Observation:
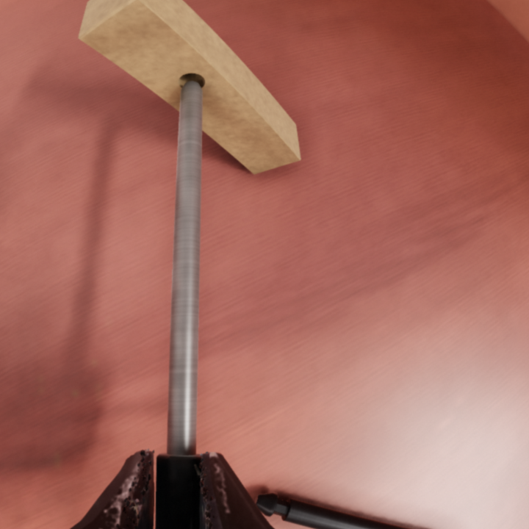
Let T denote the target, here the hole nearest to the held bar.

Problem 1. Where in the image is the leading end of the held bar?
[191, 85]
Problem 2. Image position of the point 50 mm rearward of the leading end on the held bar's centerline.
[187, 220]
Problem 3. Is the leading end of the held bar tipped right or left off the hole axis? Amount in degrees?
right, 1°
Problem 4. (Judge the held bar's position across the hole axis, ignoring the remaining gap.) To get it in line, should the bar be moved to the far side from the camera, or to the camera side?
To the camera side, 1.7 mm.
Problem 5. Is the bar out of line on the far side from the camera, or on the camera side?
On the far side from the camera, 1.7 mm.
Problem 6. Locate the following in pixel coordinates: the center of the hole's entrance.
[191, 82]
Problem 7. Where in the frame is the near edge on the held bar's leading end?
[191, 79]
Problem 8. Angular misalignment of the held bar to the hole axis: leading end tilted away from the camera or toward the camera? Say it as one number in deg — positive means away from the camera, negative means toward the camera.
1
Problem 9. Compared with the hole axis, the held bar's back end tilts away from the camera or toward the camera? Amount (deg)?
toward, 1°
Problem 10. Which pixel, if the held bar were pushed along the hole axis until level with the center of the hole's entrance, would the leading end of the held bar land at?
[191, 85]
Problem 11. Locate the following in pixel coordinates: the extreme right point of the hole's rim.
[205, 82]
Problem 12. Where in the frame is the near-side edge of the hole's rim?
[191, 73]
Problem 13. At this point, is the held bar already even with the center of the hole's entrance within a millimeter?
yes
